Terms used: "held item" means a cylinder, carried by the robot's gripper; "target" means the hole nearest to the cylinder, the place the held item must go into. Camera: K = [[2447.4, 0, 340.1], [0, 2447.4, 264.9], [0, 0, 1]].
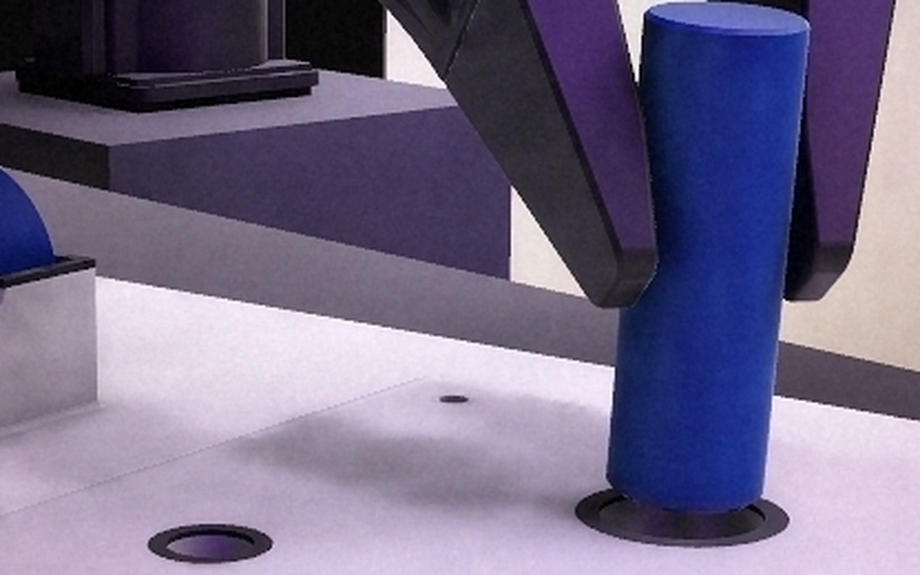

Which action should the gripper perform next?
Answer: Tilt the cylinder's upper end 2.9° to the left and 4.0° away from the viewer, pivoting on its lower end. Then push it straight in.

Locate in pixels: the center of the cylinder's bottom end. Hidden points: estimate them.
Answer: (684,486)

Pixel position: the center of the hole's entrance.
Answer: (681,513)

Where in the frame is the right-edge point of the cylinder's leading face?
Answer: (763,494)

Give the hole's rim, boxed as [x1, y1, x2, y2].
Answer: [598, 489, 764, 539]

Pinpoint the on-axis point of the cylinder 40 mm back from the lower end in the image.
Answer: (718,106)

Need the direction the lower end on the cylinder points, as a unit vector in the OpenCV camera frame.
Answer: [-0.05, 0.96, 0.27]

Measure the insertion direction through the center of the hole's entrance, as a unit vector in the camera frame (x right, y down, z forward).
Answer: [-0.01, 0.98, 0.20]

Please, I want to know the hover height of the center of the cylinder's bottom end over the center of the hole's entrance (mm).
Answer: 3 mm

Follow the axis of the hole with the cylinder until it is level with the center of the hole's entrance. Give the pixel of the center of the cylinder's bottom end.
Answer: (683,515)

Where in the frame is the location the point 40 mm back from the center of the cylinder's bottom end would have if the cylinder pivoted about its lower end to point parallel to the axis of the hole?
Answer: (697,101)
